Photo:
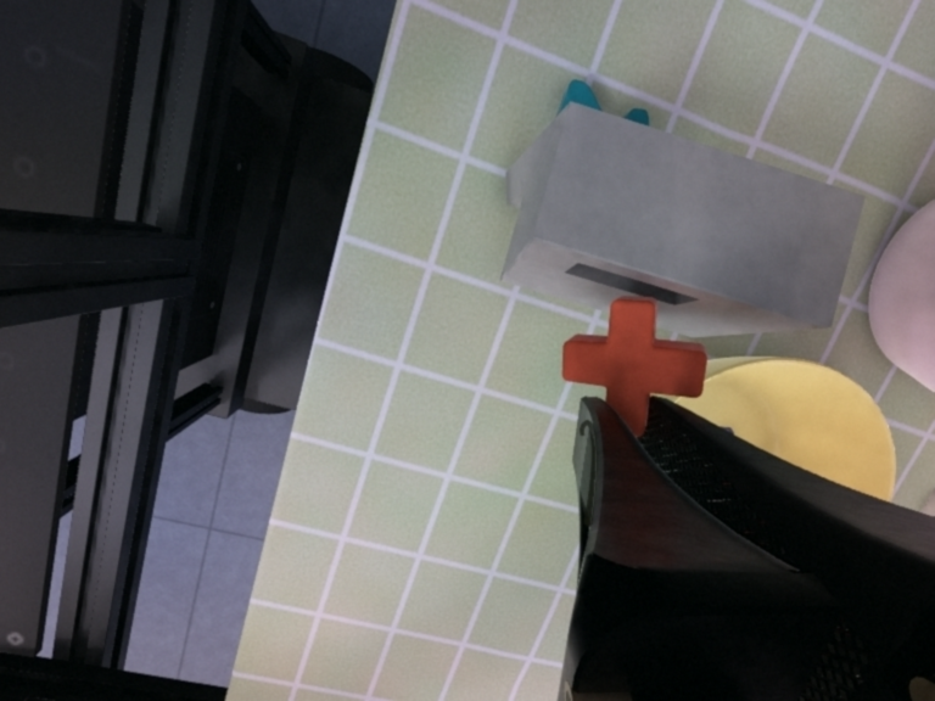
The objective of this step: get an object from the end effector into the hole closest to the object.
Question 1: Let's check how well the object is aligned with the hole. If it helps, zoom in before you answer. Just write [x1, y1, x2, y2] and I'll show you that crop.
[520, 170, 840, 490]
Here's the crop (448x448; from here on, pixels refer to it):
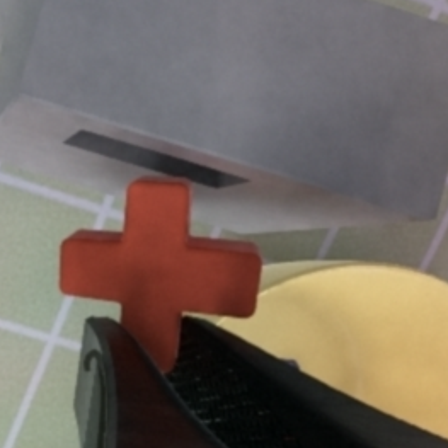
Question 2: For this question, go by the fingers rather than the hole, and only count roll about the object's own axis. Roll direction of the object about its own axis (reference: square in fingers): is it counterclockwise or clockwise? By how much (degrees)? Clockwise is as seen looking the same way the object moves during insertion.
27 degrees counterclockwise
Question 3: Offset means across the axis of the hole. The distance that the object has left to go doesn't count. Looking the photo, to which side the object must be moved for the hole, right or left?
Left
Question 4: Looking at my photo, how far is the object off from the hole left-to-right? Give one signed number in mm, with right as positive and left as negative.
+2.1 mm
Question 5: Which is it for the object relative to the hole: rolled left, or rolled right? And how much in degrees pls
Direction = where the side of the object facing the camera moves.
28 degrees left
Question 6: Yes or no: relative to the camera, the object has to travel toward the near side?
No
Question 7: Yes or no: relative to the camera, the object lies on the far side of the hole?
No
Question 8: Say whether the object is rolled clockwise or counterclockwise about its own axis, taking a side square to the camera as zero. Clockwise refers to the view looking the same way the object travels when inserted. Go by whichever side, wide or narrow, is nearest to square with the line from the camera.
Counterclockwise
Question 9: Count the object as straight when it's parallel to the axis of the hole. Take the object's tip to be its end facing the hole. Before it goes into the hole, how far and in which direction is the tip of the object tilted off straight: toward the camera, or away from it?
18° toward the camera
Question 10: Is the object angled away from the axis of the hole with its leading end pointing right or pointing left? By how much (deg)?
11 degrees left
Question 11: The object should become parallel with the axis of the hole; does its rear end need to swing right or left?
Left
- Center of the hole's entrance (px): [153, 160]
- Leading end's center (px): [161, 178]
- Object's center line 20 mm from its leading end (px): [153, 289]
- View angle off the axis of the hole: 75 degrees
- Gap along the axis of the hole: 0.0039 m
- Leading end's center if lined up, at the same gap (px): [147, 181]
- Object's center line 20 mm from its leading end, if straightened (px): [130, 289]
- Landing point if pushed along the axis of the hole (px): [167, 156]
